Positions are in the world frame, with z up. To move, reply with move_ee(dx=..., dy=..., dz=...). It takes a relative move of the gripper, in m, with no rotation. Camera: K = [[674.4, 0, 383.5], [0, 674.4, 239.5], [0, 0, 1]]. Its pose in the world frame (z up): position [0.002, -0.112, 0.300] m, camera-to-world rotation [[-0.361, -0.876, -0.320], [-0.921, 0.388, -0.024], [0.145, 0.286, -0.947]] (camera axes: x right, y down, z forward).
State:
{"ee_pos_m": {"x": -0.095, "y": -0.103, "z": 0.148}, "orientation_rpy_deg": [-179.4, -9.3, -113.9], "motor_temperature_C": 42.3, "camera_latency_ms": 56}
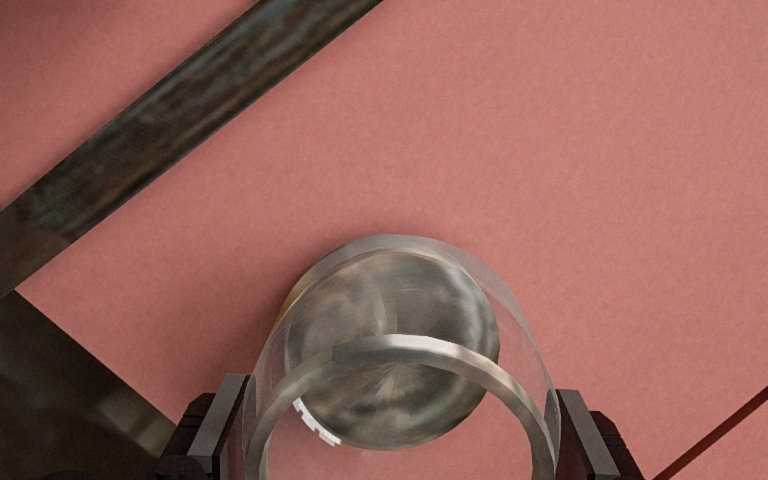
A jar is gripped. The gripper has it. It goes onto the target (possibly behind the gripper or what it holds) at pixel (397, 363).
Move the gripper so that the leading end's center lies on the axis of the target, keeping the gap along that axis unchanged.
move_ee(dx=-0.007, dy=0.003, dz=0.000)

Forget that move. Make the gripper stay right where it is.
move_ee(dx=0.000, dy=0.000, dz=0.000)
